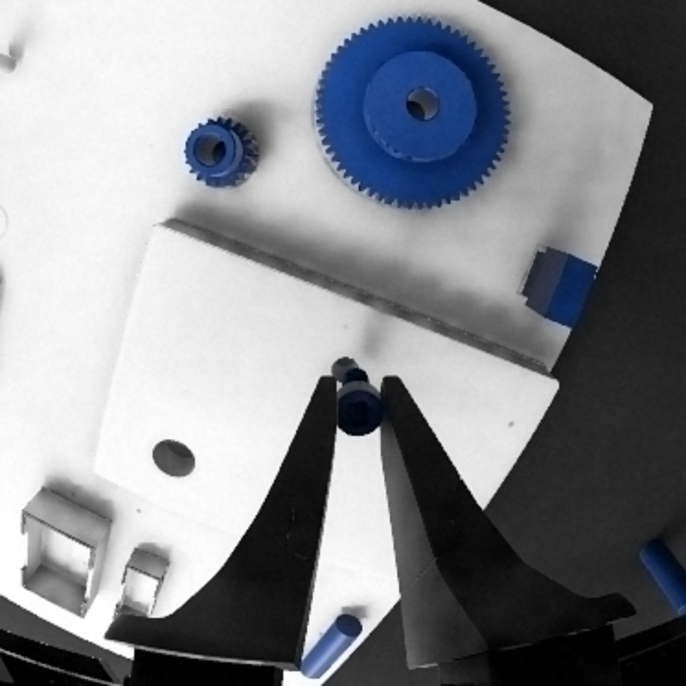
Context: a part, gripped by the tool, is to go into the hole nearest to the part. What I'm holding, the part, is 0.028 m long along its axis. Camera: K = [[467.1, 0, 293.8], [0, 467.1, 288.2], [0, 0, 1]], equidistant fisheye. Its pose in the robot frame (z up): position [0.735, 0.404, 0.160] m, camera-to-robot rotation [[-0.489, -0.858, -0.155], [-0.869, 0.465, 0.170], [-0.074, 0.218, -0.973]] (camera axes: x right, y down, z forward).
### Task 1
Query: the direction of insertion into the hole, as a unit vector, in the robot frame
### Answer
[0.00, 0.00, -1.00]

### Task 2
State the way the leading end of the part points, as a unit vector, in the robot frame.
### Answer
[-0.10, 0.03, -0.99]

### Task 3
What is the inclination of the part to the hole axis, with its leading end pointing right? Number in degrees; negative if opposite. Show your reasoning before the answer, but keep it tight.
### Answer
Leading end at [355, 379]
20 mm back along its center line: [357, 402]
If it were straight, that would be at [358, 409]
The difference has a component of 0.4 px left
At about 3.73 px/mm, that's 0.4 / 3.73 = 0.1 mm
Its rear end leans asin(0.1 / 20) = 0° that way
=> 0

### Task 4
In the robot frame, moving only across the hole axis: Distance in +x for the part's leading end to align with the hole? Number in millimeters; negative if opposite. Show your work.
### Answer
Move right ≈ -2.7 mm, along [-0.37, -0.93, 0.00]
Move away from the camera ≈ -0.2 mm, along [-0.93, 0.37, 0.00]
x: -2.7 × -0.37 + -0.2 × -0.93 = 1.2 mm
=> 1.2

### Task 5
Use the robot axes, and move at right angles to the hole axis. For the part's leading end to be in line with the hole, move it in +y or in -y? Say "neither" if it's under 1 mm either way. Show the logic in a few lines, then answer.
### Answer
Move right ≈ -2.7 mm, along [-0.37, -0.93, 0.00]
Move away from the camera ≈ -0.2 mm, along [-0.93, 0.37, 0.00]
y: -2.7 × -0.93 + -0.2 × 0.37 = 2.4 mm
=> +y

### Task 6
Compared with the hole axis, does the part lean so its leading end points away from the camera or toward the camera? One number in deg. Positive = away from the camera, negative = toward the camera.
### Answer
6

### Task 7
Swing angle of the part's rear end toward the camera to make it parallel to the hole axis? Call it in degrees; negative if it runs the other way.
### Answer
-6
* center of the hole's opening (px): [345, 370]
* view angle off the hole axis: 23°
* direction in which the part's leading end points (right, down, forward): [0.09, -0.12, 0.99]
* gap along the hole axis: 7.7 mm
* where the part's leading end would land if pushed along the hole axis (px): [354, 370]
